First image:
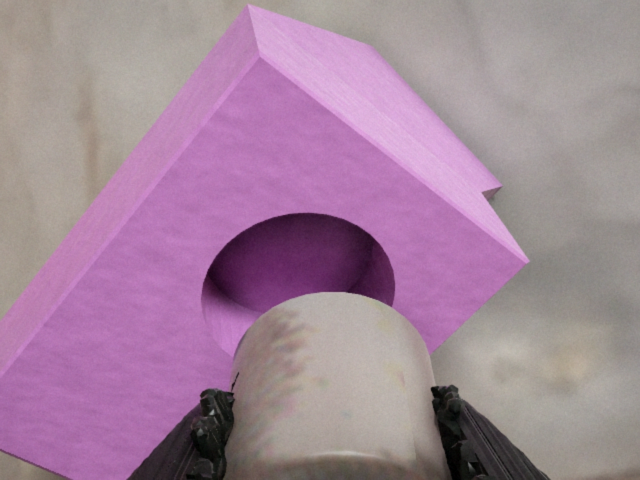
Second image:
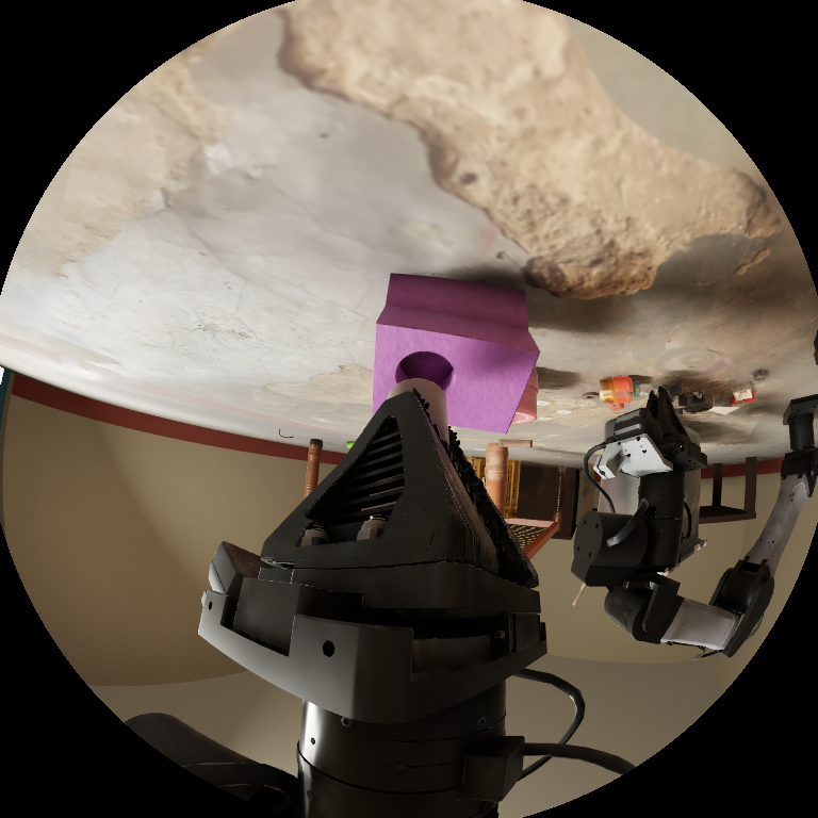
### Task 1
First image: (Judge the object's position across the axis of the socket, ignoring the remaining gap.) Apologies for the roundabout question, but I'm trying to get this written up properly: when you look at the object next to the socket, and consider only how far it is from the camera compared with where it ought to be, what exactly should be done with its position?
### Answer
Move it farther from the camera

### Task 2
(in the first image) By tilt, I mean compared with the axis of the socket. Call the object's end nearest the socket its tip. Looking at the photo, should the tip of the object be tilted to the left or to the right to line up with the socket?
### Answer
To the left.

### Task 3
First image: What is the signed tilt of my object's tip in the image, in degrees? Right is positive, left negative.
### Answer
7.5°

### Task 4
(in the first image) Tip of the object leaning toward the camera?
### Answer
No

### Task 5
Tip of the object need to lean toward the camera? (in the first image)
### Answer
Yes

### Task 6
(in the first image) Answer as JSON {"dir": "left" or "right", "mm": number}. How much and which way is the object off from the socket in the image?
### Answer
{"dir": "right", "mm": 2.3}

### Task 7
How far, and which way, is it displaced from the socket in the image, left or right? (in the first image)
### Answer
2.3 mm right
